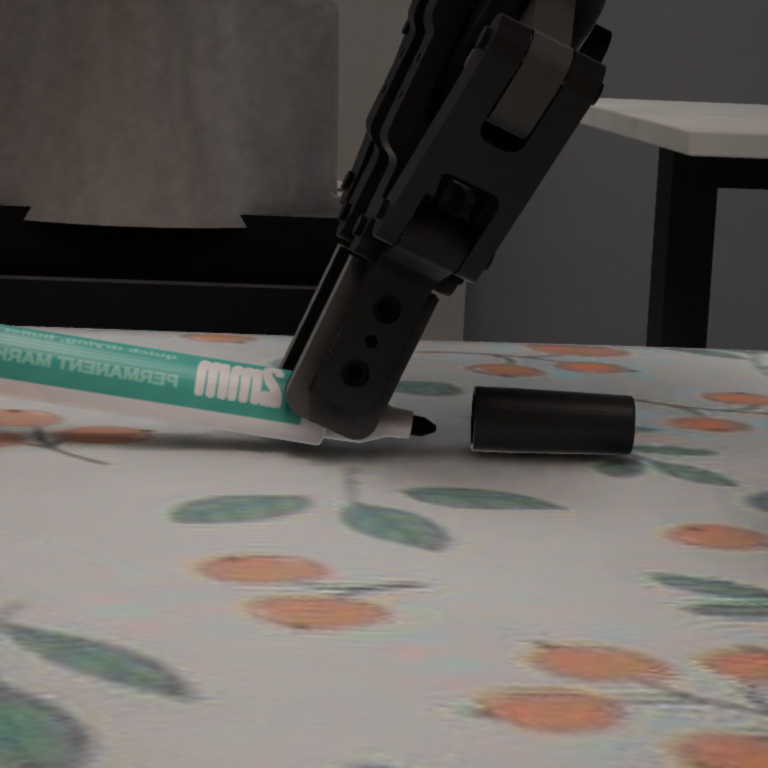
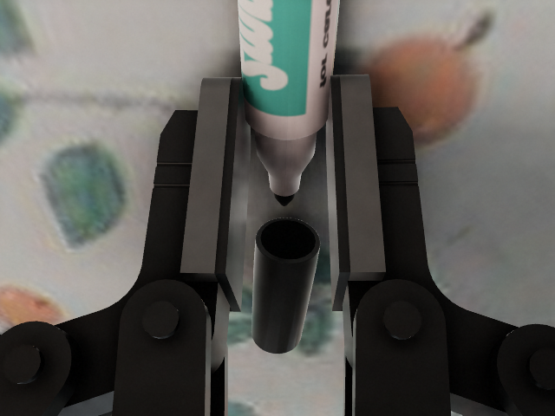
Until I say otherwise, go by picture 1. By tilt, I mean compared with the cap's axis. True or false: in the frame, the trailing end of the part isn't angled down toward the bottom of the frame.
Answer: True
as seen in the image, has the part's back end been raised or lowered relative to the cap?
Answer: it's been raised.
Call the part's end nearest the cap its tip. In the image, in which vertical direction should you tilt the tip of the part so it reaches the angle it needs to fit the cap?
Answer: Up
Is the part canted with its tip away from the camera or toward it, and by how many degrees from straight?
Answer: Tip away from the camera, 5°
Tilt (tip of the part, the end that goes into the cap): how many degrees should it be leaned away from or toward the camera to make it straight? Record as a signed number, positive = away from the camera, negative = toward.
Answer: -5°
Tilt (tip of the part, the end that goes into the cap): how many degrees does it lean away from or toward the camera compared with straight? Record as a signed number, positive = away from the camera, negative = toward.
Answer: 5°
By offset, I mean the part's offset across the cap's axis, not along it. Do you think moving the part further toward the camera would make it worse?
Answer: Yes
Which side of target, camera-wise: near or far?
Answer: Near.
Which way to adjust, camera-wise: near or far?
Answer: Far.
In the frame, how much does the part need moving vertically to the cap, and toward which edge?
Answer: 3 mm, toward the top edge
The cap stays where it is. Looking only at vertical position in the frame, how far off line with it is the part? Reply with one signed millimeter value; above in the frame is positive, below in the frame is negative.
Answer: -3 mm
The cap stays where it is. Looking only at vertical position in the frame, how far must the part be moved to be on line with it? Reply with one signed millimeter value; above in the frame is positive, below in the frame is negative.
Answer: +3 mm
